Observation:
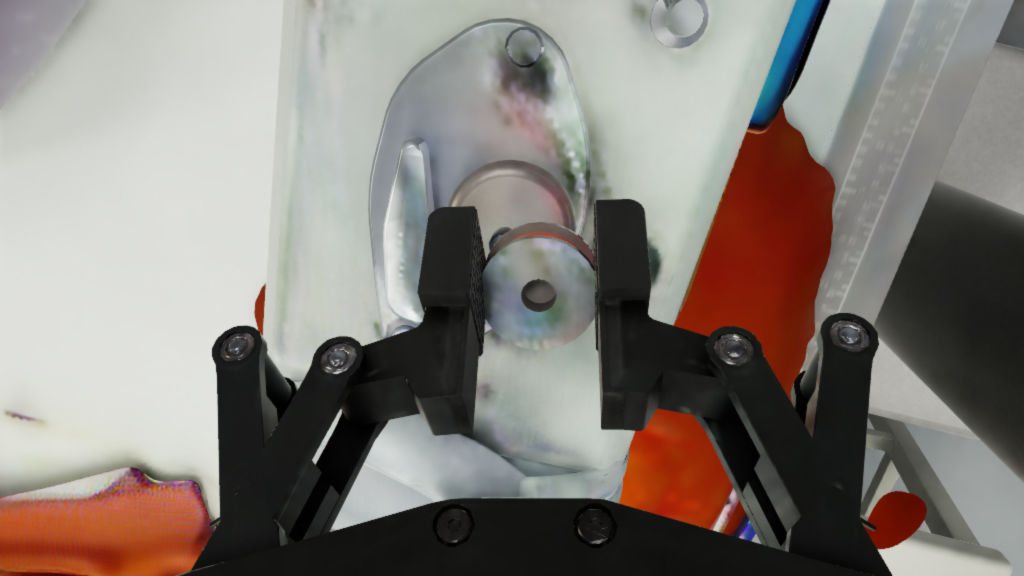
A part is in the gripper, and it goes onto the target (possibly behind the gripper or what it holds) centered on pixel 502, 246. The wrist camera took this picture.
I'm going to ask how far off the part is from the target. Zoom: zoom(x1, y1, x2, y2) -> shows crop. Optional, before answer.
zoom(440, 150, 650, 360)
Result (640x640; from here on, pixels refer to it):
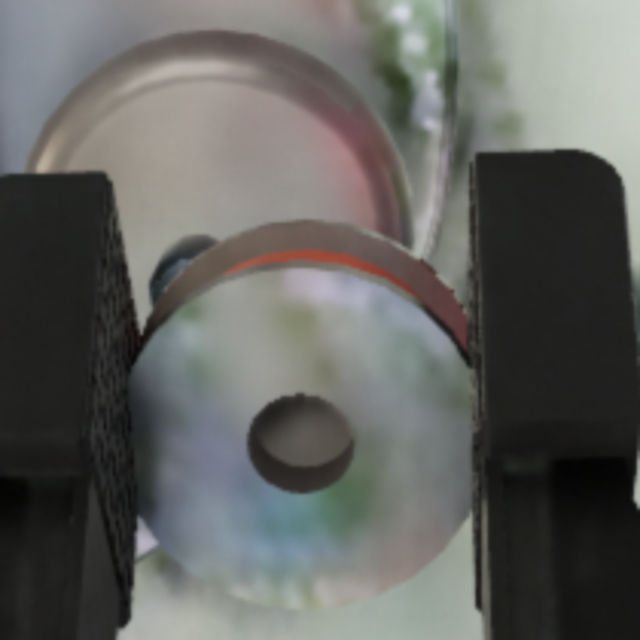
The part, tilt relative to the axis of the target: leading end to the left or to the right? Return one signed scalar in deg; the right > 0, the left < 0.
-1
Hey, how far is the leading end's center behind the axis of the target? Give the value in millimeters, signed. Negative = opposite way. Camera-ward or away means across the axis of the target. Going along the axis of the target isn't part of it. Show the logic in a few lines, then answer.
Leading end at (308, 388), target at (190, 295)
Gap along the axis ≈ 8.2 mm
Pushed straight on, it lands at (314, 346)
Its miss has a component of 21.4 px away from the viewer
Scale that way ≈ 14.94 px/mm
Offset = 21.4 / 14.94 = 1.4 mm
Final answer: 1.4
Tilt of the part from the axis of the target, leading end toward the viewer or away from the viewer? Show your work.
Leading end at (308, 388)
10 mm back along its center line: (300, 455)
If it were straight, that would be at (300, 447)
The difference has a component of 8.2 px away from the viewer
At about 16.71 px/mm, that's 8.2 / 16.71 = 0.5 mm
Its tail end leans asin(0.5 / 10) = 3° that way, so its leading end points toward the viewer
Final answer: Toward
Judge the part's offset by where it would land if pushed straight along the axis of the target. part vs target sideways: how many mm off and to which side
8.5 mm, right
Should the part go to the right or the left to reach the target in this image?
The left
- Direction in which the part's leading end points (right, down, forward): [0.08, -0.39, 0.92]
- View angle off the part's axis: 22 degrees
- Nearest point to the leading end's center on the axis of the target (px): (176, 334)
